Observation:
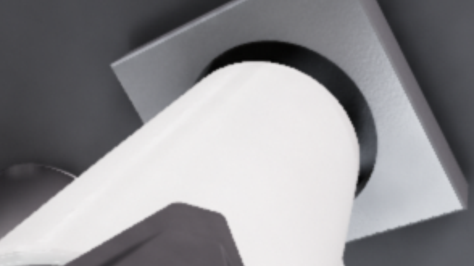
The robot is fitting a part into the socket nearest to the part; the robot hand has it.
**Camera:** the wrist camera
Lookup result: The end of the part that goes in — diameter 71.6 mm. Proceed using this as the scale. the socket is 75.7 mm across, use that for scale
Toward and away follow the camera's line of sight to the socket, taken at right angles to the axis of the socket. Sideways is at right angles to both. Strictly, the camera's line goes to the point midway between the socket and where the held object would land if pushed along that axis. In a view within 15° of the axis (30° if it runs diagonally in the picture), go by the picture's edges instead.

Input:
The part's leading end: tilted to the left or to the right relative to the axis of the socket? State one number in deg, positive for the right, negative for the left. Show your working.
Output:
Leading end at (267, 146)
30 mm back along its center line: (242, 187)
If it were straight, that would be at (240, 186)
The difference has a component of 2.3 px to the right
At about 2.99 px/mm, that's 2.3 / 2.99 = 0.8 mm
Its rear end leans asin(0.8 / 30) = 2° that way, so its leading end points to the left
=> -2

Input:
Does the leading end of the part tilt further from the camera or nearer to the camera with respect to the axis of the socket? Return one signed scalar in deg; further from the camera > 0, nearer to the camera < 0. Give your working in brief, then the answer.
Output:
Leading end at (267, 146)
30 mm back along its center line: (242, 187)
If it were straight, that would be at (240, 186)
The difference has a component of 0.0 px nearer to the camera
At about 2.43 px/mm, that's 0.0 / 2.43 = 0.0 mm
Its rear end leans asin(0.0 / 30) = 0° that way
=> 0

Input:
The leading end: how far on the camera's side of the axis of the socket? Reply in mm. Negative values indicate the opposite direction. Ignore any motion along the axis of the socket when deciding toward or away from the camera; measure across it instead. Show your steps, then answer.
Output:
Leading end at (267, 146), socket at (277, 135)
Gap along the axis ≈ 5.2 mm
Pushed straight in, it lands at (271, 140)
Its miss has a component of 7.7 px further from the camera
Scale that way ≈ 2.24 px/mm
Offset = 7.7 / 2.24 = 3.4 mm
=> -3.4

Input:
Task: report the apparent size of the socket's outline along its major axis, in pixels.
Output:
199

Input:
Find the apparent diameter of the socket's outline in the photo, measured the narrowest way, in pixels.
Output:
170

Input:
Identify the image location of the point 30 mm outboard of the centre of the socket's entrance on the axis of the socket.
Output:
(252, 173)

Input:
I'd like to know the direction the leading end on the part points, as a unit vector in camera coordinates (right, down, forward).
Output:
[0.29, -0.34, 0.89]
